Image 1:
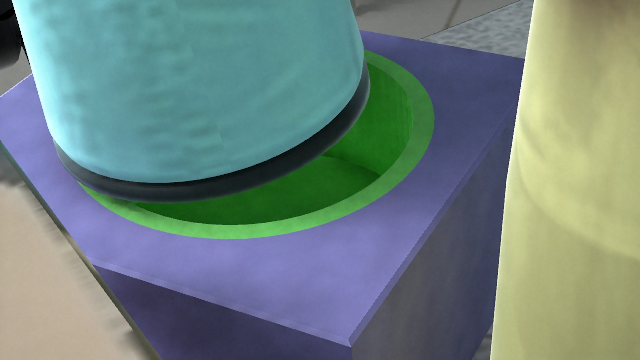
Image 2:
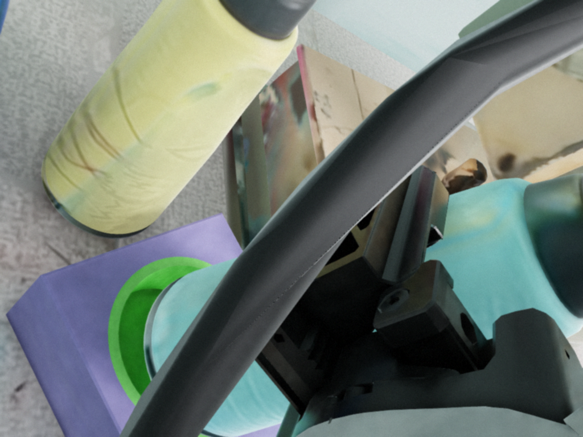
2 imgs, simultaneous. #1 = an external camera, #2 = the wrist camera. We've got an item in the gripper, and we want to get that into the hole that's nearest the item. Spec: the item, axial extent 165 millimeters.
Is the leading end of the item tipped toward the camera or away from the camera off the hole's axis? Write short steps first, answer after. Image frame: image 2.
Leading end at (214, 351)
50 mm back along its center line: (292, 328)
If it were straight, that would be at (283, 318)
The difference has a component of 4.1 px away from the camera
At about 1.9 px/mm, that's 4.1 / 1.9 = 2.2 mm
Its back end leans asin(2.2 / 50) = 3° that way, so its leading end points toward the camera
=> toward
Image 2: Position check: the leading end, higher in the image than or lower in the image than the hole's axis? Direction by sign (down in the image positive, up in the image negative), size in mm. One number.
6.7
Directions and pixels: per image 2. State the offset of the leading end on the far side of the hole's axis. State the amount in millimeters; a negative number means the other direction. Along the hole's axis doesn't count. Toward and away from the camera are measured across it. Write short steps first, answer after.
Image 2: leading end at (214, 351), hole at (197, 343)
Image 1: leading end at (208, 109), hole at (244, 124)
Let g be the gap along the axis, d the offset away from image 2's camera, and s the offset downward in image 2
s ≈ 6.7 mm
In image 2 it looks 5.1 mm out along the axis: 0.56 g + 0.83 d - 0.02 s = 5.1
In image 1 it looks 4.4 mm out along the axis: 0.84 g - 0.41 d + 0.35 s = 4.4
Solving: g = 4.2 mm, d = 3.5 mm
=> 3.5
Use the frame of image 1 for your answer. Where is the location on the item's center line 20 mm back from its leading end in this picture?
(183, 30)
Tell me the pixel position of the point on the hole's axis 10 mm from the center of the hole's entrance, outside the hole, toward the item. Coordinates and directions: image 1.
(238, 85)
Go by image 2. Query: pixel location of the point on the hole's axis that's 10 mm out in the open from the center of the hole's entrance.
(208, 337)
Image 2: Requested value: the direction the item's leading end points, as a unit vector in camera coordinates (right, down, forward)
[-0.70, 0.34, 0.63]
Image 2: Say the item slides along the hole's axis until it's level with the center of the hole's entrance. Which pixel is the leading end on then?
(209, 354)
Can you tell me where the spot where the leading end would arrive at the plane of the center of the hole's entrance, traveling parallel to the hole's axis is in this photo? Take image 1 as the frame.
(211, 125)
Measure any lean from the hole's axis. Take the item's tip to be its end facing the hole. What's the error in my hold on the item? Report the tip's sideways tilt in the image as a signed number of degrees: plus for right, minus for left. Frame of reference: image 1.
6°
